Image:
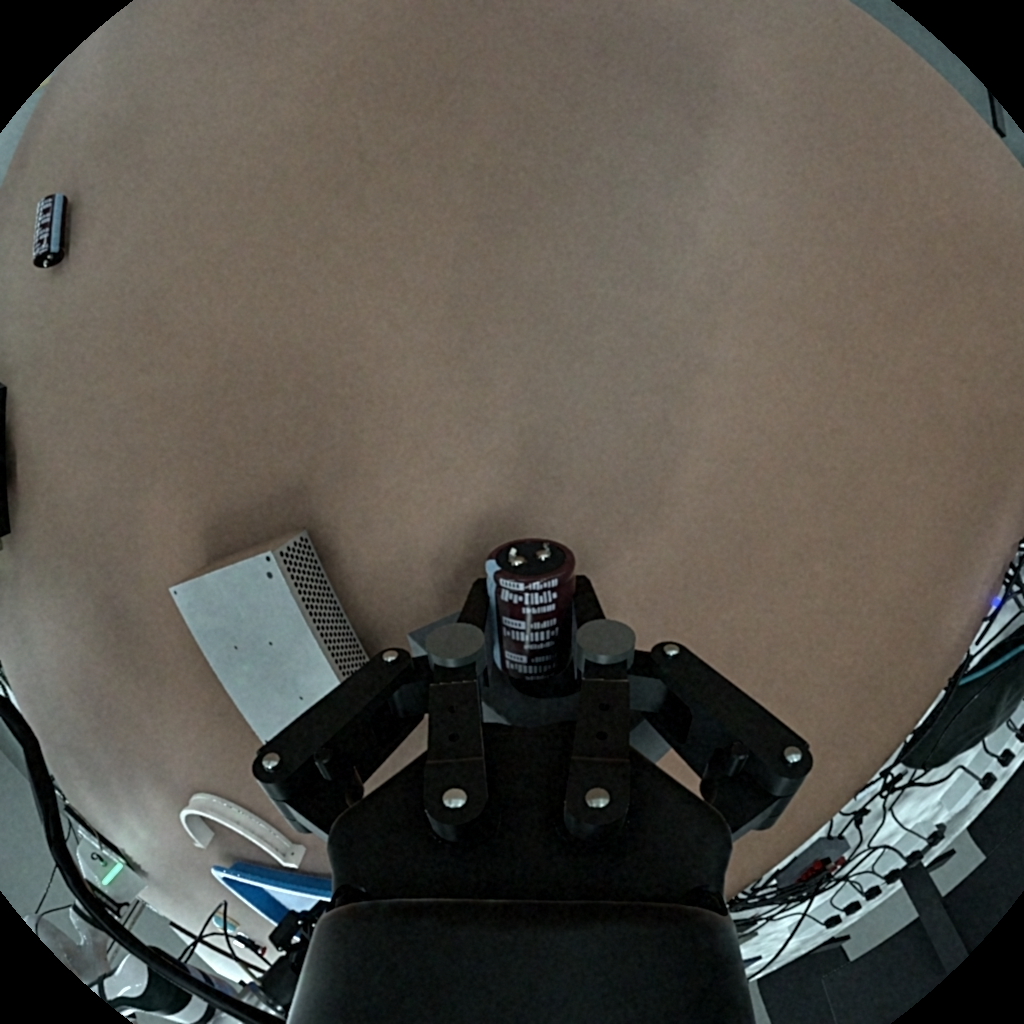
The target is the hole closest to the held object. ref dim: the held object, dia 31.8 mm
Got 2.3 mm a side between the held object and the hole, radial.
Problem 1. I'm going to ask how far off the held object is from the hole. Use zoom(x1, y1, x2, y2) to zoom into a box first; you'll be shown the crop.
zoom(400, 470, 650, 720)
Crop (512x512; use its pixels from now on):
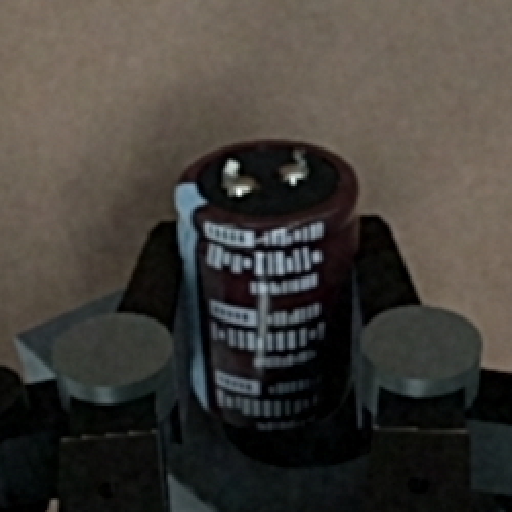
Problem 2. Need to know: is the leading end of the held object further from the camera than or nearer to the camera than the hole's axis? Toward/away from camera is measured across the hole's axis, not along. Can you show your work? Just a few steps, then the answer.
Leading end at [273, 379], hole at [315, 407]
Gap along the axis ≈ 4.8 mm
Pushed straight in, it lands at [276, 398]
Its miss has a component of 15.2 px further from the camera
Scale that way ≈ 2.93 px/mm
Offset = 15.2 / 2.93 = 5.2 mm
Final answer: Further
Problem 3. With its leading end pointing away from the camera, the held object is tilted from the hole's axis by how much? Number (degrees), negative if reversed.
8
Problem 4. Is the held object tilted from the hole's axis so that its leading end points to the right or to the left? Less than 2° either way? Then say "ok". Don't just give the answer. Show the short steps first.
Leading end at [273, 379]
50 mm back along its center line: [266, 158]
If it were straight, that would be at [234, 146]
The difference has a component of 30.2 px to the right
At about 5.79 px/mm, that's 30.2 / 5.79 = 5.2 mm
Its tail end leans asin(5.2 / 50) = 6° that way, so its leading end points to the left
Final answer: Left
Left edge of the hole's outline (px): [223, 421]
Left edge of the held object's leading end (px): [193, 384]
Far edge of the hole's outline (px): [305, 358]
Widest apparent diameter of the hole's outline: 186 px
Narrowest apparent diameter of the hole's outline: 109 px
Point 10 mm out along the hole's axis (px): [309, 366]
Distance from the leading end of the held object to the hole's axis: 8.9 mm
